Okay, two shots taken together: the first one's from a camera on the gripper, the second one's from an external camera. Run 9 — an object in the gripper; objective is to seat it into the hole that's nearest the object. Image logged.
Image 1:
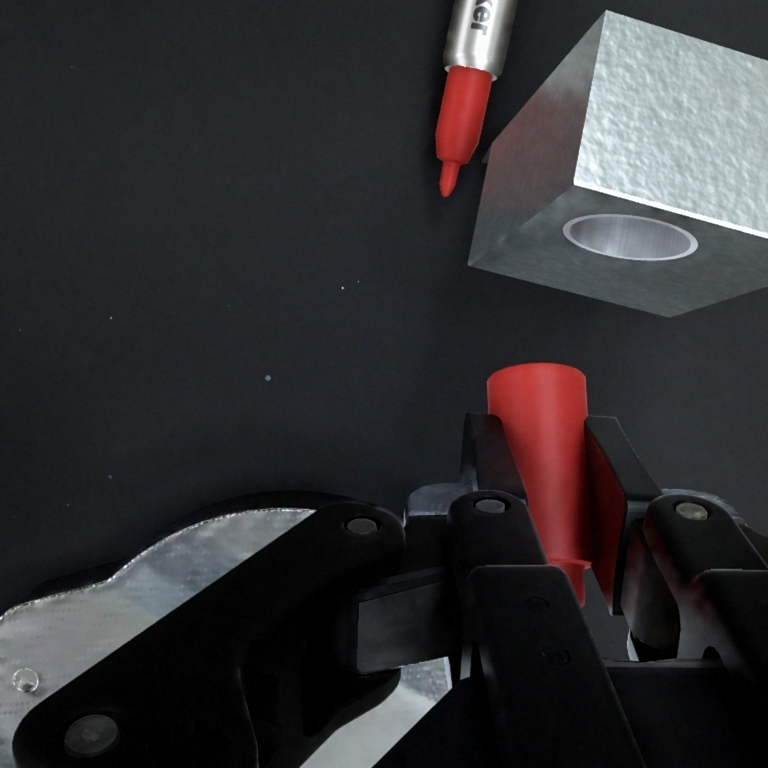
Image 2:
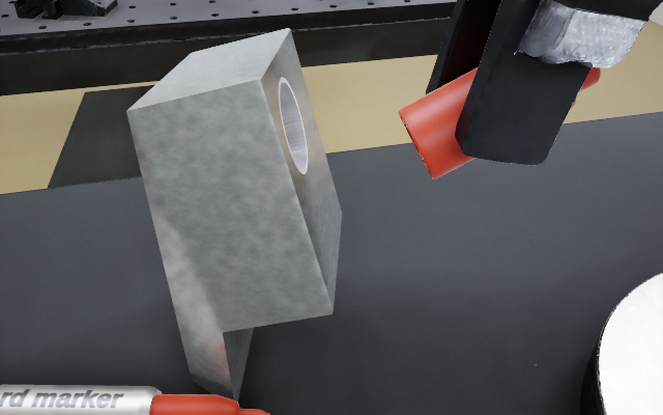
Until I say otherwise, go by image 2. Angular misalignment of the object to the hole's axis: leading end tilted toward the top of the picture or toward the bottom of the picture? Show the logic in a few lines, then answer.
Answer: Leading end at (415, 145)
10 mm back along its center line: (452, 125)
If it were straight, that would be at (456, 136)
The difference has a component of 11.5 px toward the top of the picture
At about 4.17 px/mm, that's 11.5 / 4.17 = 2.8 mm
Its tail end leans asin(2.8 / 10) = 16° that way, so its leading end points toward the bottom of the picture
Answer: down

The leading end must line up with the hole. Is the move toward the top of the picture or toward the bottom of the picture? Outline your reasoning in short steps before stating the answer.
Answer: Leading end at (415, 145), hole at (293, 126)
Gap along the axis ≈ 29.9 mm
Pushed straight in, it lands at (297, 170)
Its miss has a component of 43.8 px toward the bottom of the picture
Scale that way ≈ 3.92 px/mm
Offset = 43.8 / 3.92 = 11.2 mm
Answer: up

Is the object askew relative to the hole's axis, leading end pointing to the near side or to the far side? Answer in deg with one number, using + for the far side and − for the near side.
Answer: -3

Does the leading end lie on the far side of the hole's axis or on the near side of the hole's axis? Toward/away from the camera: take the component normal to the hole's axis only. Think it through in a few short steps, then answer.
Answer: Image 2: leading end at (415, 145), hole at (293, 126)
Image 1: leading end at (535, 379), hole at (628, 238)
Let g be the gap along the axis, d the offset away from image 2's camera, and s the offset downward in image 2
s ≈ 11.2 mm
In image 2 it looks 27.8 mm out along the axis: 0.98 g + 0.2 d - 0.01 s = 27.8
In image 1 it looks -12.8 mm across the axis (right is positive): 0.72 d - 0.69 s = -12.8
Solving: g = 29.9 mm, d = -7.0 mm
Answer: near side

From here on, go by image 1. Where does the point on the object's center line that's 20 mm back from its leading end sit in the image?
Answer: (540, 478)

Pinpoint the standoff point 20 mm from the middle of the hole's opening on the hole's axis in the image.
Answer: (611, 337)

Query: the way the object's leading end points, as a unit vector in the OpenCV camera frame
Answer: [0.02, -0.94, 0.33]

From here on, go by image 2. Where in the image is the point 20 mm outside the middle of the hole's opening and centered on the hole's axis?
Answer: (368, 109)

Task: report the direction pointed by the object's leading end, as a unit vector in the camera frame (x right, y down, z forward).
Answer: [-0.88, 0.46, 0.15]

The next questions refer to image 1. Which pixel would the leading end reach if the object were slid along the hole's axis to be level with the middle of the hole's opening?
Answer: (562, 235)
